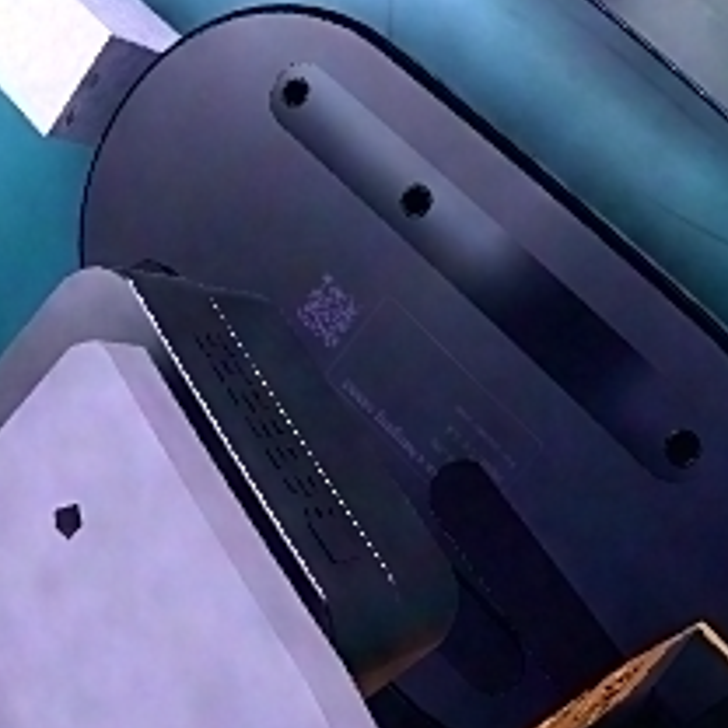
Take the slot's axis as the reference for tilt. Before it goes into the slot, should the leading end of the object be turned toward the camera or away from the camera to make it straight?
away
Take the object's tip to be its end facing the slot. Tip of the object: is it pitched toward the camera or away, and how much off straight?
Toward, 3°
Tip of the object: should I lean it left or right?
Left.
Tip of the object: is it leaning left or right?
Right.
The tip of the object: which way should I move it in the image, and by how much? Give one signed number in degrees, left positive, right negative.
9°
